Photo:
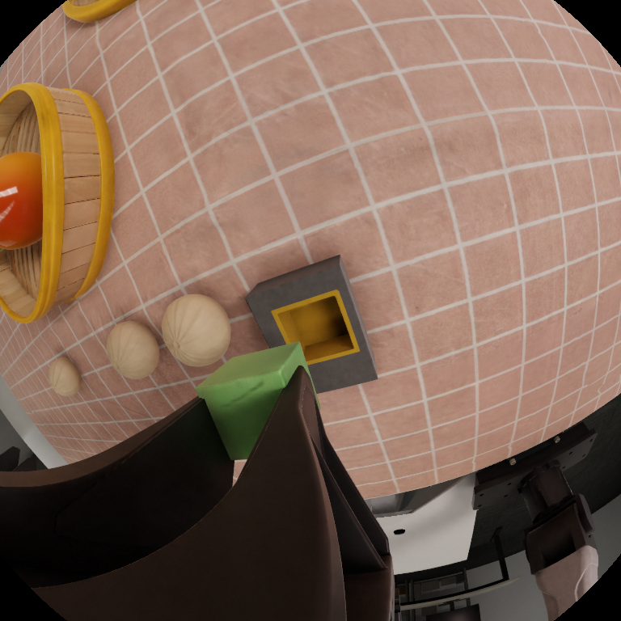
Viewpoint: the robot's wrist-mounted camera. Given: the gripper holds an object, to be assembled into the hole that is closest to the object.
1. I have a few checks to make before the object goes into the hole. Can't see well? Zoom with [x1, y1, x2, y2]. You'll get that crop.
[180, 260, 460, 540]
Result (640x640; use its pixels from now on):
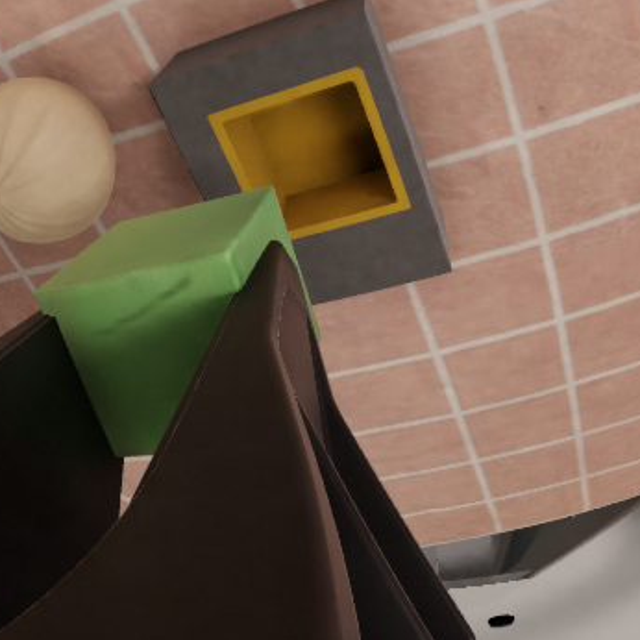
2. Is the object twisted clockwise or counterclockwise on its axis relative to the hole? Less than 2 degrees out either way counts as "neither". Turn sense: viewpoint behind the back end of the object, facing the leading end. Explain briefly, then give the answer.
Across its leading end, its midline runs from (145, 295) to (299, 265)
Matched to the hole, that would run from (147, 299) to (297, 260)
So it's rolled about 3° clockwise
So: clockwise
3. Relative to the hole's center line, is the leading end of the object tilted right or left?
right
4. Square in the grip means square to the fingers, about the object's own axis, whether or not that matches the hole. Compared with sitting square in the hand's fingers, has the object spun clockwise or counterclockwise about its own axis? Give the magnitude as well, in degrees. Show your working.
Across its leading end, its midline runs from (145, 295) to (299, 265)
Square in the fingers, that would run from (144, 293) to (299, 267)
So it's rolled about 2° counterclockwise
So: counterclockwise, 2 degrees
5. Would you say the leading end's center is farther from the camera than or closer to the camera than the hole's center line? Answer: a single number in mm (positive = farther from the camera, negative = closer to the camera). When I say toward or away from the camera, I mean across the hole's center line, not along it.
8.4
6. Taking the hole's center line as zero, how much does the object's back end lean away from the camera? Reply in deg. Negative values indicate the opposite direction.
-12
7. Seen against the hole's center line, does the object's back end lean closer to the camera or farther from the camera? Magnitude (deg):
closer, 12 degrees
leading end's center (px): (219, 281)
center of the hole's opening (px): (311, 163)
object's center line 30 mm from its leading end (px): (176, 362)
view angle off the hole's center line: 29 degrees
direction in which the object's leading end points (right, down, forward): [0.12, -0.20, 0.97]
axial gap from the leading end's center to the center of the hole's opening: 43.3 mm
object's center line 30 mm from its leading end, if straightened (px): (180, 392)
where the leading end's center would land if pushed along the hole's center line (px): (255, 177)
